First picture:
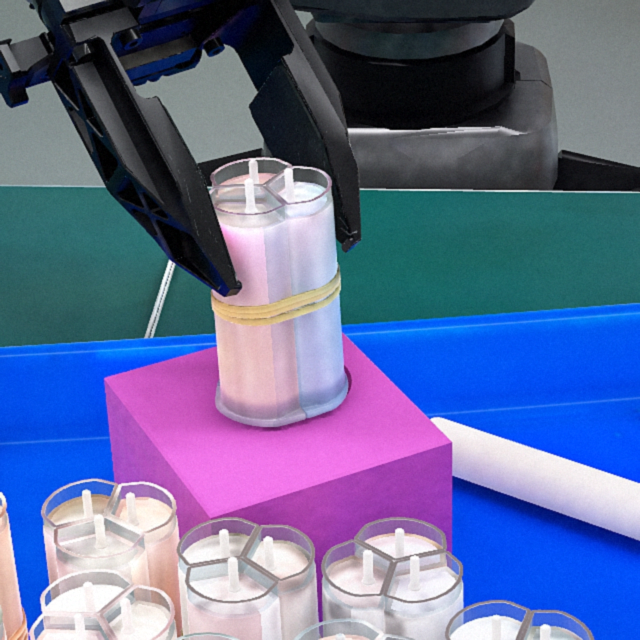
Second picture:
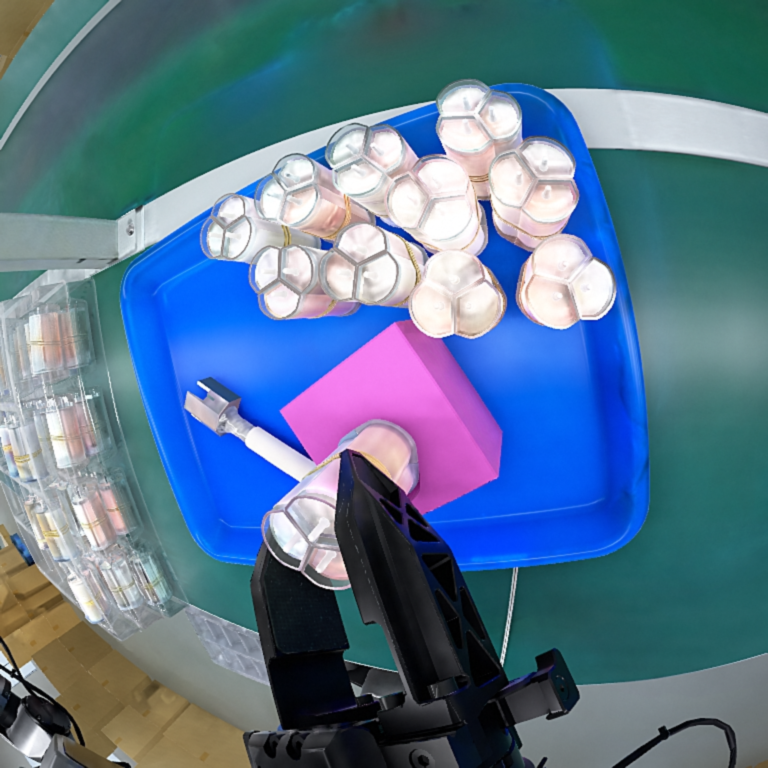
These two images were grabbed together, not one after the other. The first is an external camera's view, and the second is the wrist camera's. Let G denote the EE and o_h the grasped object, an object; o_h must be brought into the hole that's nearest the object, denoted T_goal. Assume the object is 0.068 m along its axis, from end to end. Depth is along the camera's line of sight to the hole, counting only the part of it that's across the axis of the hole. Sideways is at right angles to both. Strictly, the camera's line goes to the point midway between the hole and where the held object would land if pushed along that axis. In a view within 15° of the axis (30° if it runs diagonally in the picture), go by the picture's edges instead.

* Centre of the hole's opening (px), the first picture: (282, 382)
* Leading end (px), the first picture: (279, 390)
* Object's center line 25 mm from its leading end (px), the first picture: (273, 312)
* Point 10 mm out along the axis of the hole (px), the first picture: (280, 352)
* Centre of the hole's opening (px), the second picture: (380, 470)
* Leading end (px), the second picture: (379, 460)
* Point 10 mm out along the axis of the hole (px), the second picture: (372, 480)
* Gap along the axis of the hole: 0.8 mm
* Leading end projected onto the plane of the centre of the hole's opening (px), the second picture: (379, 460)
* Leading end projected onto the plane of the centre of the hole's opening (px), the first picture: (279, 392)
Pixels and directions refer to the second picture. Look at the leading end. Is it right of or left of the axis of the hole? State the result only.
Left
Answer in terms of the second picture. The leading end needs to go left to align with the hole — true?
No
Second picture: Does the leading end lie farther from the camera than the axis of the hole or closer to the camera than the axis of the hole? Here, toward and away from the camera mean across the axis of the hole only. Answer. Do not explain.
Closer
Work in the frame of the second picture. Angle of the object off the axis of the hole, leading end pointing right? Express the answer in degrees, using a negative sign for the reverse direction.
-1
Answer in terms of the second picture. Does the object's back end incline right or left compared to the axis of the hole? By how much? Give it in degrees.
1 degree right
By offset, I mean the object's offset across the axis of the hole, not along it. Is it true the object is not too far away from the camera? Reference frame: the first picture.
Yes
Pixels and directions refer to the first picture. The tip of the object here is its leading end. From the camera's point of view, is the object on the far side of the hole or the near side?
The near side
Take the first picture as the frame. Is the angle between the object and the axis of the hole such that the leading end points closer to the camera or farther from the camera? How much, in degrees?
1 degree closer
